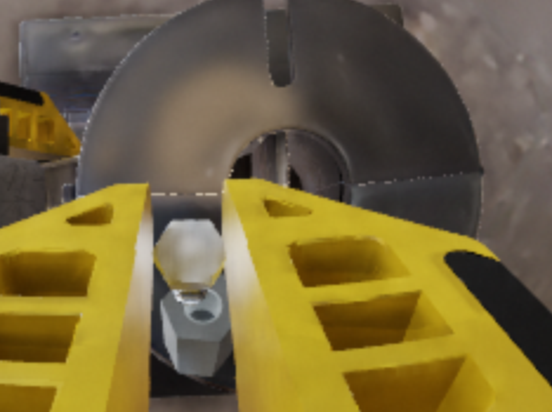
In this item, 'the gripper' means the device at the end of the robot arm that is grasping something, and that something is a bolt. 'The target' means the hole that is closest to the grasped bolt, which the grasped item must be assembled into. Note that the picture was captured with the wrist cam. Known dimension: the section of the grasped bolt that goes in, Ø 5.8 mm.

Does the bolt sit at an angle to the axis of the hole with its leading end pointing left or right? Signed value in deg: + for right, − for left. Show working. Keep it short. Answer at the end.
Leading end at (189, 290)
20 mm back along its center line: (190, 258)
If it were straight, that would be at (191, 251)
The difference has a component of 0.1 px left
At about 6.67 px/mm, that's 0.1 / 6.67 = 0.0 mm
Its back end leans asin(0.0 / 20) = 0° that way
=> 0
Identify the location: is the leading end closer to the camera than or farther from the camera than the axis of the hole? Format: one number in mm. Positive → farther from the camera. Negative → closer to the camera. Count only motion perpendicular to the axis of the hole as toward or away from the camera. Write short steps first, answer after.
Leading end at (189, 290), hole at (203, 305)
Gap along the axis ≈ 17.4 mm
Pushed straight in, it lands at (189, 316)
Its miss has a component of 11.4 px closer to the camera
Scale that way ≈ 4.66 px/mm
Offset = 11.4 / 4.66 = 2.4 mm
=> -2.4
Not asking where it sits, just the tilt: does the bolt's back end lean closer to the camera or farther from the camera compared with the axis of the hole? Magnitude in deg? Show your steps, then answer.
If it were straight, the bolt would be seen about 18° from end-on
It's seen about 14° from end-on
Its back end leans 18 - 14 = 4° closer to the camera, so its leading end points farther from the camera
=> closer, 4°
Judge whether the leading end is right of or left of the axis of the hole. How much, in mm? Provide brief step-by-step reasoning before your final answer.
Leading end at (189, 290), hole at (203, 305)
Gap along the axis ≈ 17.4 mm
Pushed straight in, it lands at (189, 316)
Its miss has a component of 13.2 px left
Scale that way ≈ 5.02 px/mm
Offset = 13.2 / 5.02 = 2.6 mm
=> left, 2.6 mm
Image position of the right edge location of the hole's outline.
(219, 306)
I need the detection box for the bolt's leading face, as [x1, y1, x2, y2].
[173, 275, 206, 306]
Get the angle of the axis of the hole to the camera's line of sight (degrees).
16°
